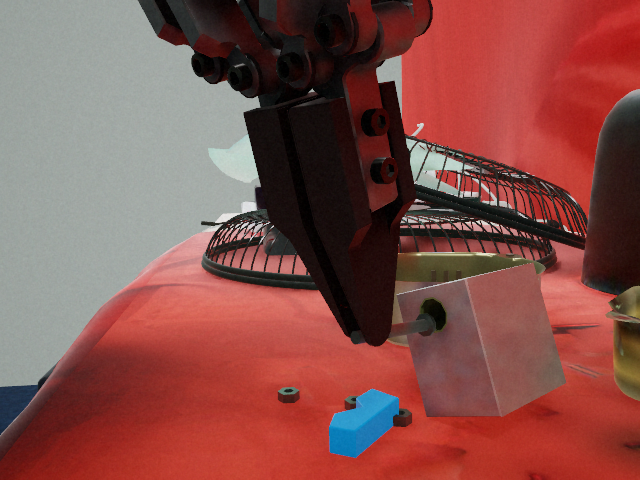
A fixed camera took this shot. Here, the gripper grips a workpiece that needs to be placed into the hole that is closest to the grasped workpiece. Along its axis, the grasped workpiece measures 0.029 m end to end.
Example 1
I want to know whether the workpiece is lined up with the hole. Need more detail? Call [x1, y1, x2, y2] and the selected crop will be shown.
[370, 280, 470, 380]
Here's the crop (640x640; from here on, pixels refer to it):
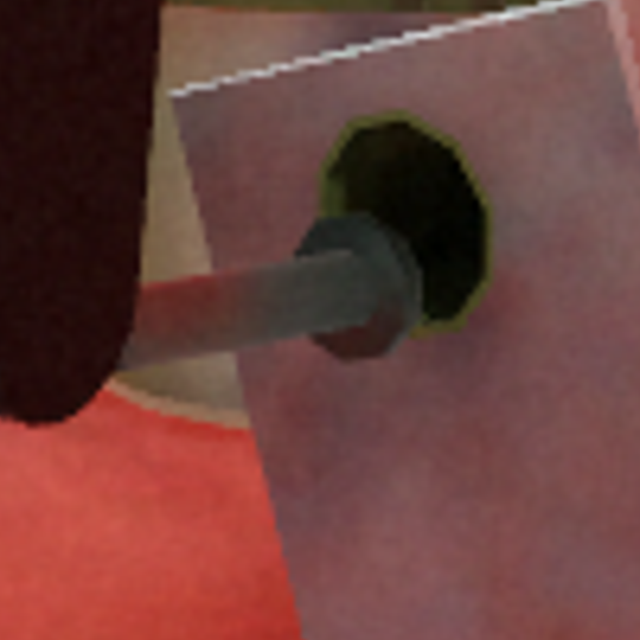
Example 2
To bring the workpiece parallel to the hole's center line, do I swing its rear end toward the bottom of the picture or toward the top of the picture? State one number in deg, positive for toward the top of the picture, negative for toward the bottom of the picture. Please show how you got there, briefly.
Leading end at [383, 281]
10 mm back along its center line: [230, 310]
If it were straight, that would be at [228, 328]
The difference has a component of 17.1 px toward the top of the picture
At about 24.75 px/mm, that's 17.1 / 24.75 = 0.7 mm
Its rear end leans asin(0.7 / 10) = 4° that way, so its leading end points toward the bottom of the picture
Answer: -4
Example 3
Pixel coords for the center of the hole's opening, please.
[403, 224]
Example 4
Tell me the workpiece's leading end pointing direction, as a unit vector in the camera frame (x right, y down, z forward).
[0.75, -0.02, 0.66]
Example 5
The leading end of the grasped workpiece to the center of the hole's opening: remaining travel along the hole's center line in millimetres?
1.7 mm
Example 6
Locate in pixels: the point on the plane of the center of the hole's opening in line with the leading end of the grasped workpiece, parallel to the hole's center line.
[408, 274]
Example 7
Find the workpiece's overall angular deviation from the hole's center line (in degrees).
5°
